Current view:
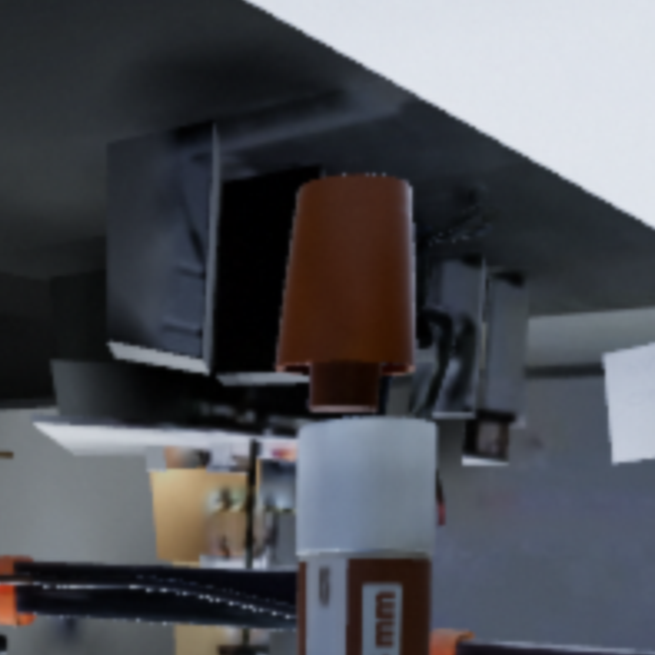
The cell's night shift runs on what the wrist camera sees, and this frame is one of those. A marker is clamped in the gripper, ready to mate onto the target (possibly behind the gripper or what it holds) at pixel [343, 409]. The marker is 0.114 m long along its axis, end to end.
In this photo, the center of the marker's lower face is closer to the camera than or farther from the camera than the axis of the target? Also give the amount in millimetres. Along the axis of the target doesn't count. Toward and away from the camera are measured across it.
Hard to tell from this view: probably between 15 mm closer and 8 mm farther. I'd look again from closer, or from another side.

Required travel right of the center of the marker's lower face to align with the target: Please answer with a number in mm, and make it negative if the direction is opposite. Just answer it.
-3

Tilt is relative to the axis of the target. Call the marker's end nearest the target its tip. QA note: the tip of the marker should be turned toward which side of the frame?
Right

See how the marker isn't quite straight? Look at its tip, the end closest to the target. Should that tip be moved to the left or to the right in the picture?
Right

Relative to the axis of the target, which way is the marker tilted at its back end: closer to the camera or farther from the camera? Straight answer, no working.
Closer

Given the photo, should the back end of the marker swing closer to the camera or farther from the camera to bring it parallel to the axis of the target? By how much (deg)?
5° farther
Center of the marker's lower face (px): [366, 427]
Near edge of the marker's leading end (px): [367, 416]
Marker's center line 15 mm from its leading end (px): [364, 543]
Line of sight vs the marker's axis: 81°
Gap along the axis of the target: 3 mm
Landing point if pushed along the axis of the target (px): [367, 406]
